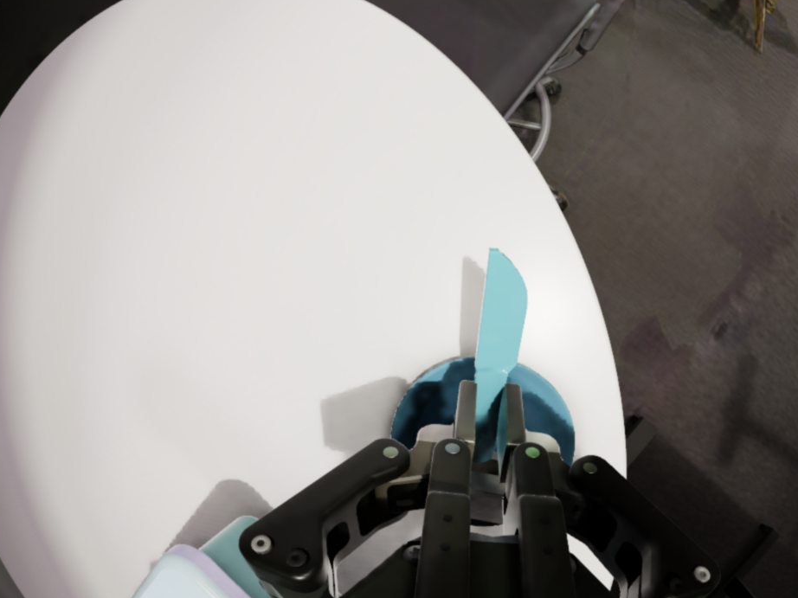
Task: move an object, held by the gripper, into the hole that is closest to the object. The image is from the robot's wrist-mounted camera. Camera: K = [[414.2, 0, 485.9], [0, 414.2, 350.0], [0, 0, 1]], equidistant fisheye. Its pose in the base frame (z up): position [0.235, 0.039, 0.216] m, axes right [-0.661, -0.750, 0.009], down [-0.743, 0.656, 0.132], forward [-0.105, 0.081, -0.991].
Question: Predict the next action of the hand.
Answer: Tilt the object's tail end 6° nearer to the camera, pivoting on its leading end. Twist it 11° clockwise, as seen from its tail end. Shift the object 2.2 mm to the right. Then guide it straight in.

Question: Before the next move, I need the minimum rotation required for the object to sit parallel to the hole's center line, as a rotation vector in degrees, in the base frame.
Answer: [-4, -4, 0]

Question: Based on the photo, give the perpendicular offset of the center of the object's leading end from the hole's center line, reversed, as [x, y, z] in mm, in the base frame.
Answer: [-1.7, -1.4, 0.1]

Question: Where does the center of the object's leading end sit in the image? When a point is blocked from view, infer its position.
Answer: (478, 460)

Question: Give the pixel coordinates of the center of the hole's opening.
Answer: (482, 464)

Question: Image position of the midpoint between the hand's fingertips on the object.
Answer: (488, 402)

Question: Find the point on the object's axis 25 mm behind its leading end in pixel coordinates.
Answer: (483, 423)

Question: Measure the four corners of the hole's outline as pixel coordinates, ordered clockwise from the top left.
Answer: (464, 453), (502, 461), (500, 476), (461, 468)

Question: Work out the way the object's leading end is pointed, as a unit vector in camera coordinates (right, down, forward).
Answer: [-0.11, 0.82, 0.55]

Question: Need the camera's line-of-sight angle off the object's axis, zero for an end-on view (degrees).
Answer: 41

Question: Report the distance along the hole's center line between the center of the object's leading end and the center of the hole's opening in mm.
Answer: 2.9 mm

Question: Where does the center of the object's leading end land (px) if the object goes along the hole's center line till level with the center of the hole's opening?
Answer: (477, 464)
